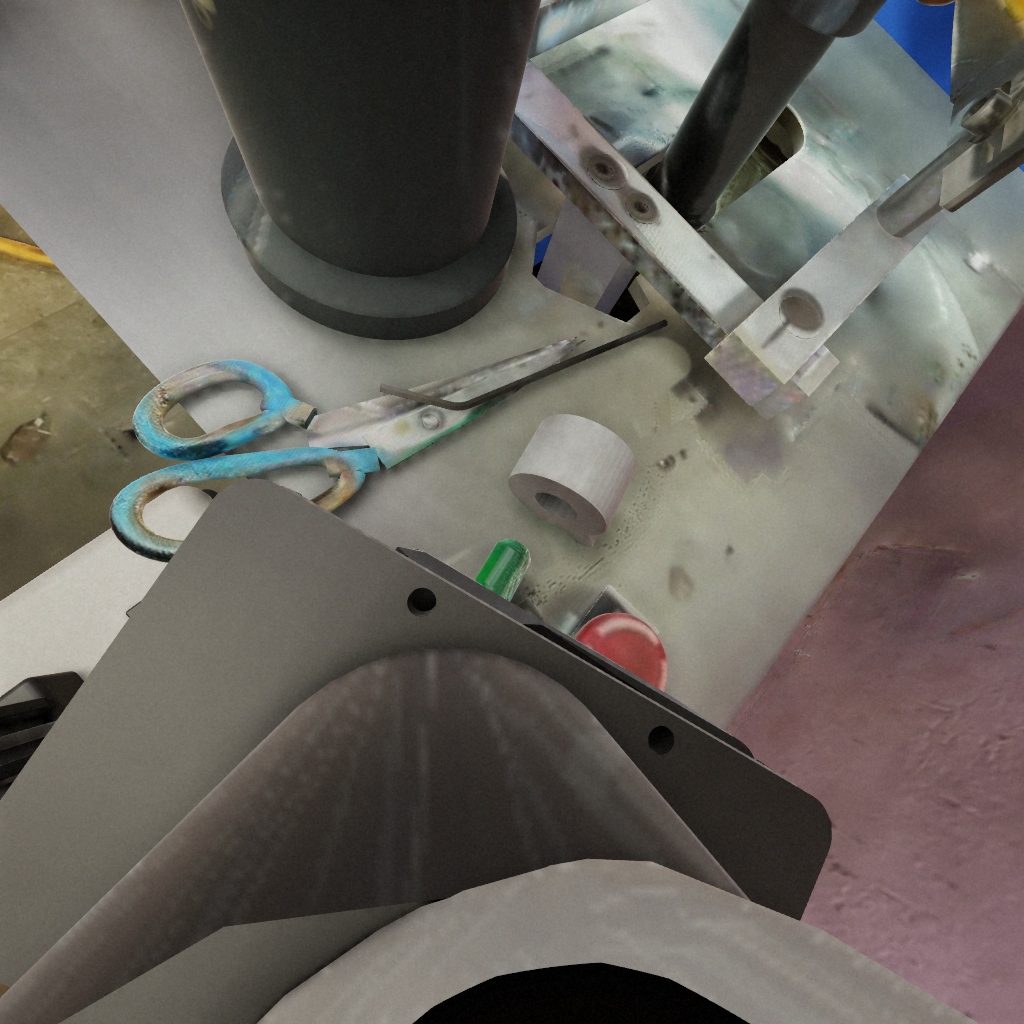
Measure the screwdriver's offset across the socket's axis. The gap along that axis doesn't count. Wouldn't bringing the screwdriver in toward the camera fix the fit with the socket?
Yes
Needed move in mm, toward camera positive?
2.0 mm
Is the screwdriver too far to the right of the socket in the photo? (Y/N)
N
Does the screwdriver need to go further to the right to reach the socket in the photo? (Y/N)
Y
